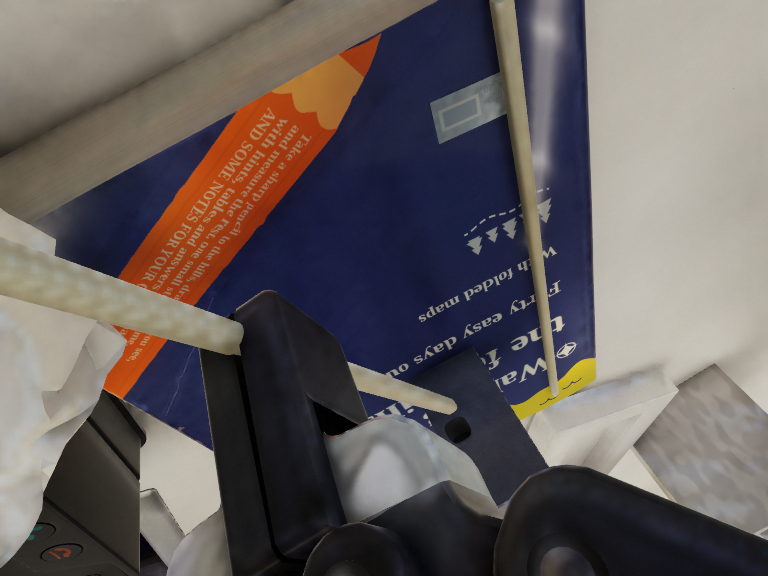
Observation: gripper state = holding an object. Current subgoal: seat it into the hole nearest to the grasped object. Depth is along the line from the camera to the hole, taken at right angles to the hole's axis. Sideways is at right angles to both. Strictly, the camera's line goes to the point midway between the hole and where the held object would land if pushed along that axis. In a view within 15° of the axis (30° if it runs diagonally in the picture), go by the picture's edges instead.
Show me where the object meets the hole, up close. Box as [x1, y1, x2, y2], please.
[420, 330, 550, 460]
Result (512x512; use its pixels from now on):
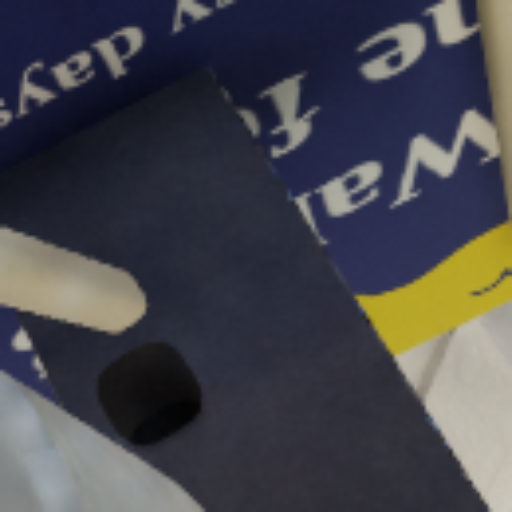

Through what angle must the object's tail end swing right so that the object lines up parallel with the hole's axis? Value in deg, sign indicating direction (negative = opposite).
10

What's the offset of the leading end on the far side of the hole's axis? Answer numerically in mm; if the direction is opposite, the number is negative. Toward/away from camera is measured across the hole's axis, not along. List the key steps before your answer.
Leading end at [117, 301], hole at [149, 392]
Gap along the axis ≈ 20.2 mm
Pushed straight in, it lands at [159, 381]
Its miss has a component of 5.7 px to the far side
Scale that way ≈ 9.24 px/mm
Offset = 5.7 / 9.24 = 0.6 mm
=> 0.6

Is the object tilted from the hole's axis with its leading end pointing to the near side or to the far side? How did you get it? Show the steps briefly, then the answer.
Leading end at [117, 301]
30 mm back along its center line: [29, 273]
If it were straight, that would be at [40, 156]
The difference has a component of 88.5 px to the near side
At about 10.63 px/mm, that's 88.5 / 10.63 = 8.3 mm
Its tail end leans asin(8.3 / 30) = 16° that way, so its leading end points to the far side
=> far side

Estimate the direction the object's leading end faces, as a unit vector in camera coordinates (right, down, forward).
[0.36, 0.29, 0.89]
